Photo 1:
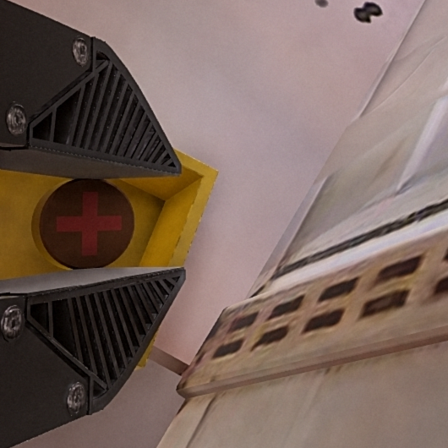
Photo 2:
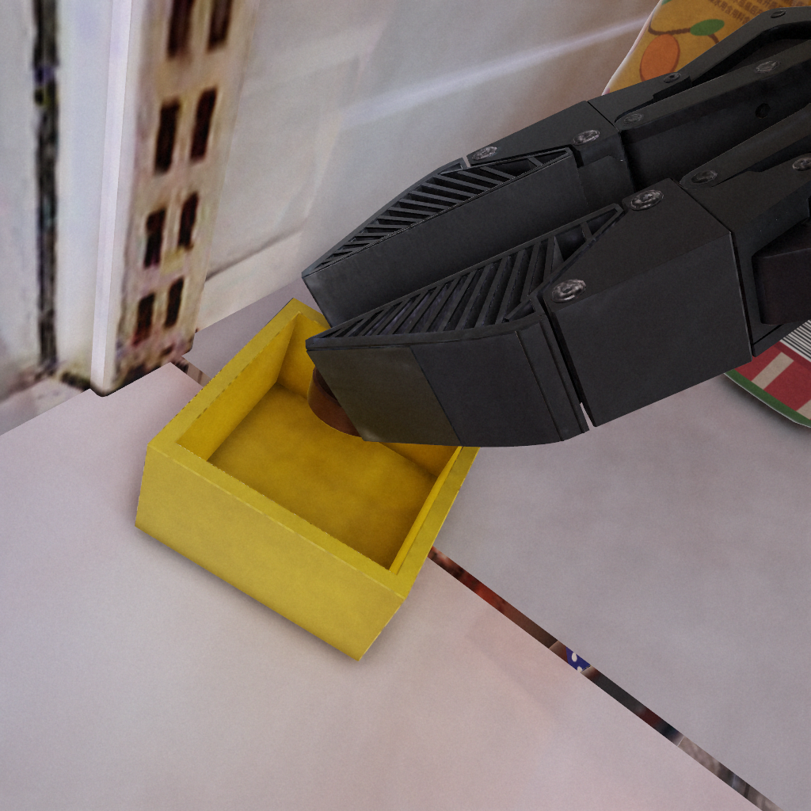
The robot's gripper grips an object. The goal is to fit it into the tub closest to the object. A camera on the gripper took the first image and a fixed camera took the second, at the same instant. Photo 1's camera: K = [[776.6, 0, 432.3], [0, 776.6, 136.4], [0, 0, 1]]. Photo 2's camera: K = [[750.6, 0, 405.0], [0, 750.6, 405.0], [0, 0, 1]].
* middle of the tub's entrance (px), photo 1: (81, 216)
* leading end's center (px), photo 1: (79, 224)
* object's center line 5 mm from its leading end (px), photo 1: (86, 223)
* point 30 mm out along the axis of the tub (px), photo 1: (124, 183)
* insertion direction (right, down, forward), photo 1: [-0.65, 0.33, 0.69]
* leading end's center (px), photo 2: (356, 407)
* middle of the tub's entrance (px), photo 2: (342, 427)
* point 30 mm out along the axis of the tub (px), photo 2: (384, 336)
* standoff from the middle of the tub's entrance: 4 mm
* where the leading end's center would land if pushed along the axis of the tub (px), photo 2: (351, 418)
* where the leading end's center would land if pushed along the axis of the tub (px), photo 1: (73, 228)

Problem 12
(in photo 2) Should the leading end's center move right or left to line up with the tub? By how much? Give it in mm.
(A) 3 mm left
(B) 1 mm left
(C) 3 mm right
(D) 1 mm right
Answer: B

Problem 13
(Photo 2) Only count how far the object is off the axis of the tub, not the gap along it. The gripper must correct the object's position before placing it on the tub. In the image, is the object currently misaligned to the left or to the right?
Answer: To the right

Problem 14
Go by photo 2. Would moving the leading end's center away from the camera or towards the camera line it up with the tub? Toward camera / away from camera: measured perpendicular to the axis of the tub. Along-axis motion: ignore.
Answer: towards

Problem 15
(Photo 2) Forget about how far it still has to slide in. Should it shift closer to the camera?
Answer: Yes

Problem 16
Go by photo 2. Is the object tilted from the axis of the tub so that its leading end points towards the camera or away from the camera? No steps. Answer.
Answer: towards

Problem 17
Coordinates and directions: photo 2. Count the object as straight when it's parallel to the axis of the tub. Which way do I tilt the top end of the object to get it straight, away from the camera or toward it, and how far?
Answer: Toward the camera, 12 degrees

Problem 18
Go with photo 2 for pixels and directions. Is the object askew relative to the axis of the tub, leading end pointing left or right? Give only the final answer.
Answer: right

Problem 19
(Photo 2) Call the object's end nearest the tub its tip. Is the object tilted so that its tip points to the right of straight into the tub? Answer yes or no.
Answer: yes
